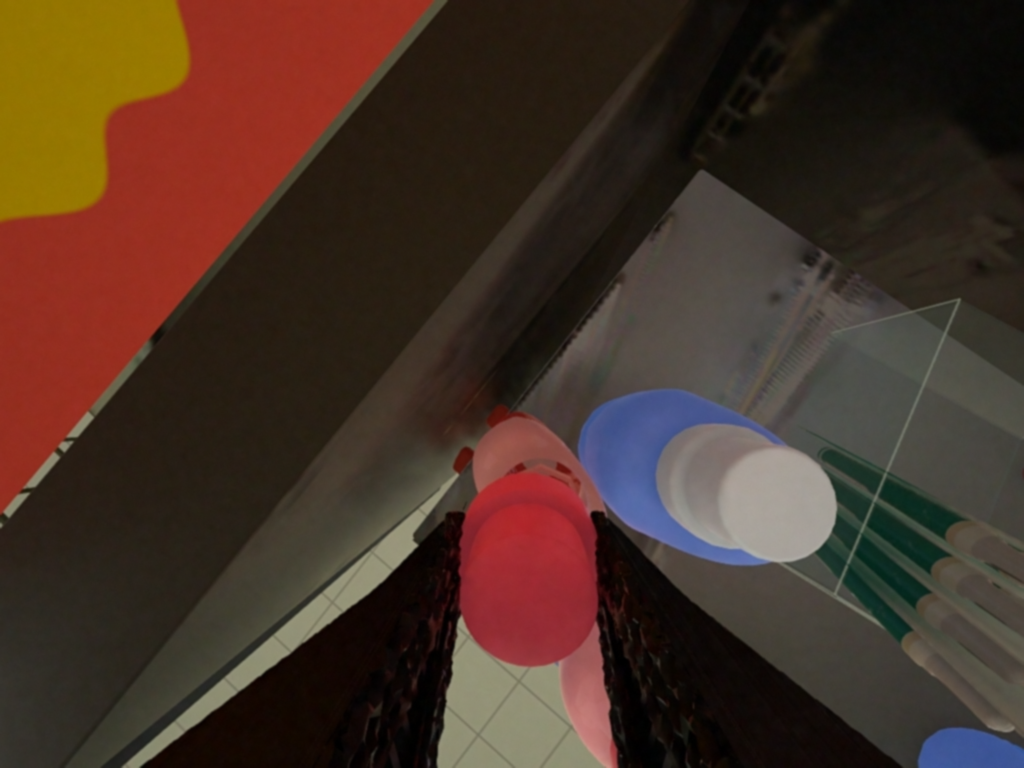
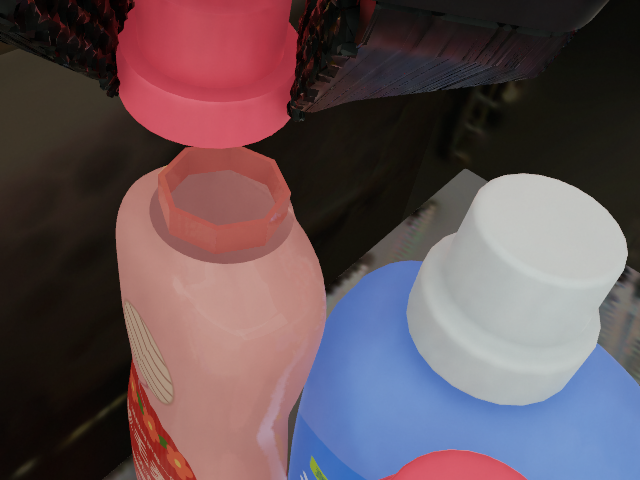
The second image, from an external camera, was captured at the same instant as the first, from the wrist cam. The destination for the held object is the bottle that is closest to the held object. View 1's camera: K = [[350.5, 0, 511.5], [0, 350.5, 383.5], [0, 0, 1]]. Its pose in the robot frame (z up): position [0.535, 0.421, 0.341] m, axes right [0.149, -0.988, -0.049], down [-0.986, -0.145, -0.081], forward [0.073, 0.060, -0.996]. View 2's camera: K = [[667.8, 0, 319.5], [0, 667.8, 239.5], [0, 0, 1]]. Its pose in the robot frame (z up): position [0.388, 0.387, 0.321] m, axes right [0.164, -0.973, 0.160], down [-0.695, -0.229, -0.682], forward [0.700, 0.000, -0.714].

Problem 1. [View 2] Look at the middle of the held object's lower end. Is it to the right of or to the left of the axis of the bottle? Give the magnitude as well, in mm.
5 mm left

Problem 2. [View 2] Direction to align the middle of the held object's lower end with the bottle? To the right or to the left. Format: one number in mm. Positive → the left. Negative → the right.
-5

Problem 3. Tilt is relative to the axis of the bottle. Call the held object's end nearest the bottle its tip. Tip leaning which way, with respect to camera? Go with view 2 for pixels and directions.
Away from the camera.

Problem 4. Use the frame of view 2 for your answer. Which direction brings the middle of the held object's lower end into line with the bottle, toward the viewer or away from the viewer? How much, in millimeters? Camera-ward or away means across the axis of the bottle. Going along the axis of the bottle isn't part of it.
0 mm
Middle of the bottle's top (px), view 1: (541, 511)
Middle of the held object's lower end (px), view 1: (527, 538)
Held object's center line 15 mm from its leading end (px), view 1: (528, 569)
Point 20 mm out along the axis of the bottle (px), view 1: (543, 530)
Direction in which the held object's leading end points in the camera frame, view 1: [0.04, -0.04, 1.00]
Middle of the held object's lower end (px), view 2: (210, 83)
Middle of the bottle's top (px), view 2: (224, 183)
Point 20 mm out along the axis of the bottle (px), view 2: (230, 113)
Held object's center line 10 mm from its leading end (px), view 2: (212, 43)
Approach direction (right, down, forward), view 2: [-0.16, 0.68, 0.71]
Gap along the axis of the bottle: 26 mm
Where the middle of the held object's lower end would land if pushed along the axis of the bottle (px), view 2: (205, 180)
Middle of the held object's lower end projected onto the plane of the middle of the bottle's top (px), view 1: (528, 511)
